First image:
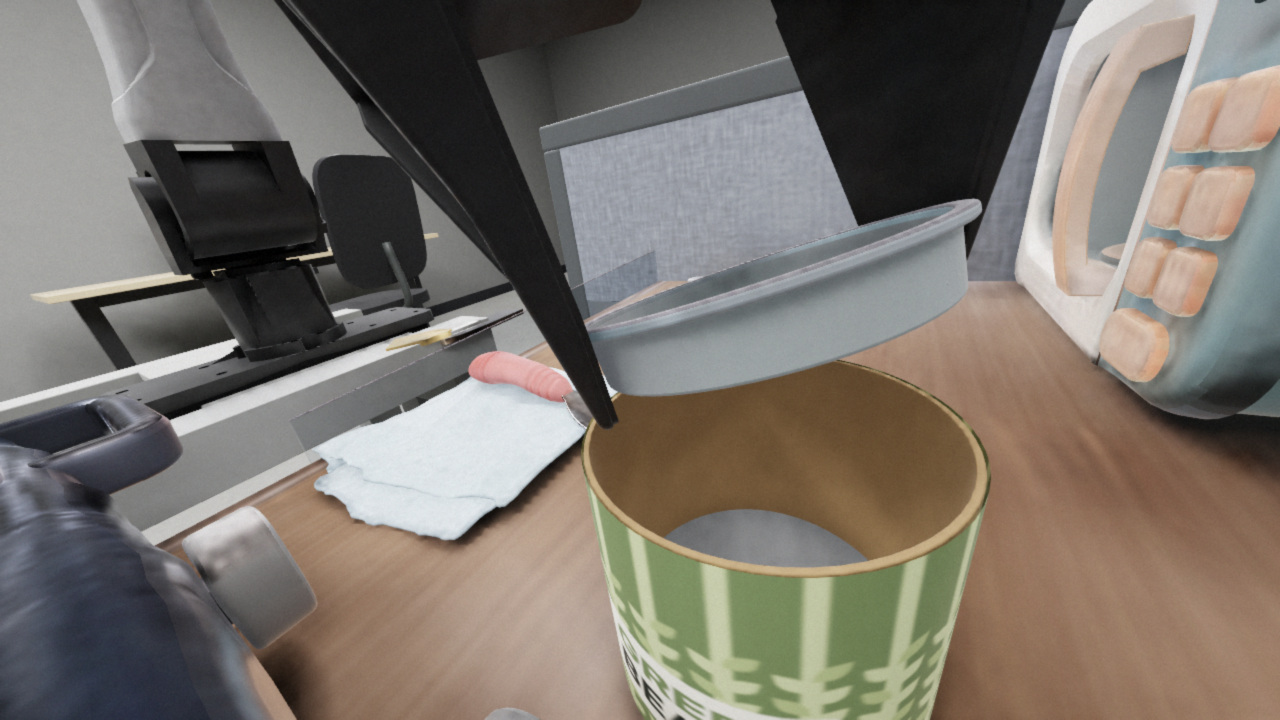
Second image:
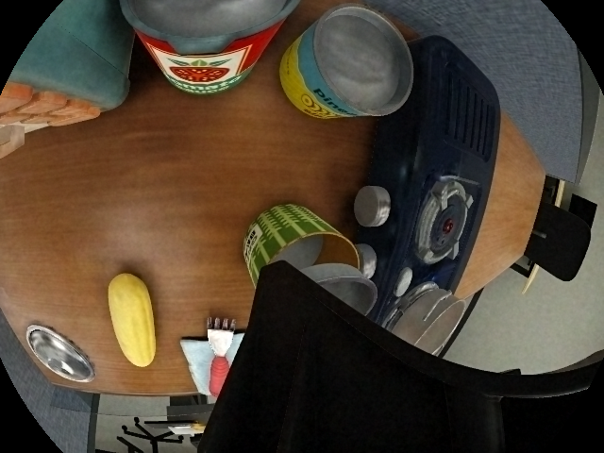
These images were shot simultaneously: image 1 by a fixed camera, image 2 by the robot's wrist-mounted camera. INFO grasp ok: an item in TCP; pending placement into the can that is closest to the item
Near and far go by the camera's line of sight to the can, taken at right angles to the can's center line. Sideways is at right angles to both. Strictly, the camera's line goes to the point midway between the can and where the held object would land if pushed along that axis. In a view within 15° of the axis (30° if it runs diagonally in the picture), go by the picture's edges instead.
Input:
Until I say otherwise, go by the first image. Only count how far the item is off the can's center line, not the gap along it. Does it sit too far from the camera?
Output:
Yes.
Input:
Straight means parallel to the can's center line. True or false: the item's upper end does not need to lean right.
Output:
false
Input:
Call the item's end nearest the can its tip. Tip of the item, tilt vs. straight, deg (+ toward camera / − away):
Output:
8°
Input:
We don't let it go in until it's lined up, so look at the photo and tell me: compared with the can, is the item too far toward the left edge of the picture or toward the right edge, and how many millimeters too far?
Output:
Toward the right edge, 0.9 mm
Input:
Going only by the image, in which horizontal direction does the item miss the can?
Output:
Rightward
